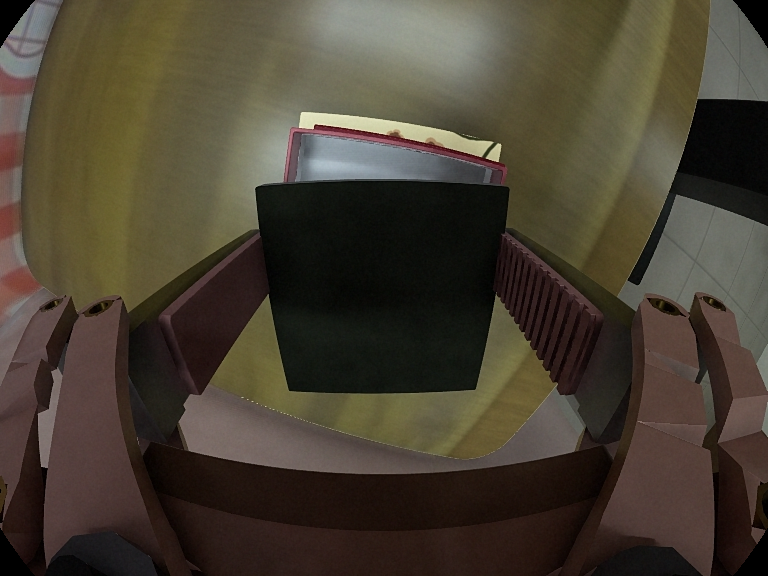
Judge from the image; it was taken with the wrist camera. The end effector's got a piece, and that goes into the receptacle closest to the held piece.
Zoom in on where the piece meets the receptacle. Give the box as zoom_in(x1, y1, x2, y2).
zoom_in(160, 50, 580, 470)
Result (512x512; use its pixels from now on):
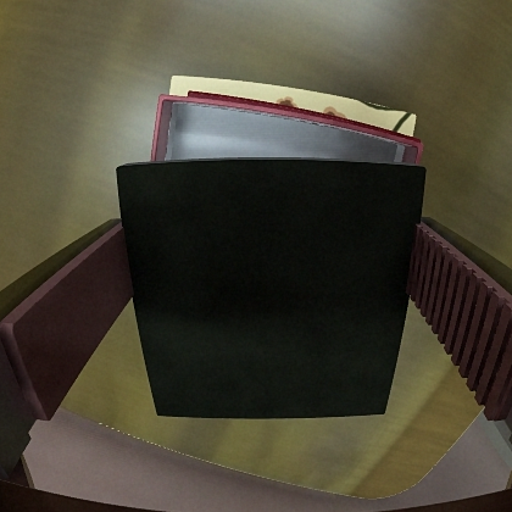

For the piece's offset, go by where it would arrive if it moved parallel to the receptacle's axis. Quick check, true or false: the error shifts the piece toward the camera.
False

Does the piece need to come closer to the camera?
Yes.

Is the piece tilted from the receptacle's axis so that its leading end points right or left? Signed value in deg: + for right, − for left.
-0.2

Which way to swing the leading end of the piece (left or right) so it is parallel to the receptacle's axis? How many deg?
right, 0.2°

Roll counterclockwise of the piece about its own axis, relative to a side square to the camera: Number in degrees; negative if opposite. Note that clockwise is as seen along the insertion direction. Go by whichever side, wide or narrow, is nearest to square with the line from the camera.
-1.4

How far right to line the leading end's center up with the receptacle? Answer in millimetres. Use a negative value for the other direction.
-0.1

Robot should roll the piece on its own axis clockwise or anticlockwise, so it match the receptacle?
clockwise

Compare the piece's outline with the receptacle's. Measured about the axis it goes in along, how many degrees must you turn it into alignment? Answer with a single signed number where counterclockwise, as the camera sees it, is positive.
-10.0 degrees

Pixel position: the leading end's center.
(271, 299)

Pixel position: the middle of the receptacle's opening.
(270, 247)

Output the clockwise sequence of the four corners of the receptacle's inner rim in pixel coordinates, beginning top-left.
(162, 98), (419, 146), (354, 370), (143, 339)

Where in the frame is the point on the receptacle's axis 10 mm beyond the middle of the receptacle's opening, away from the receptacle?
(270, 258)

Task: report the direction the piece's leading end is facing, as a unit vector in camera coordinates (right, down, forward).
[-0.02, -0.43, 0.90]

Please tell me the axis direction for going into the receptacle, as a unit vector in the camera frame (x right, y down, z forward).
[-0.01, -0.40, 0.91]

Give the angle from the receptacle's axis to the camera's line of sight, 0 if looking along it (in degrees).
17.5°

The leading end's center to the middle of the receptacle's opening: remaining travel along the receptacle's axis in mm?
14.9 mm

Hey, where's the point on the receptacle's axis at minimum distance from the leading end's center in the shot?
(270, 264)

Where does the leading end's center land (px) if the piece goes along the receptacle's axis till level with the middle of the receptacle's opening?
(270, 279)
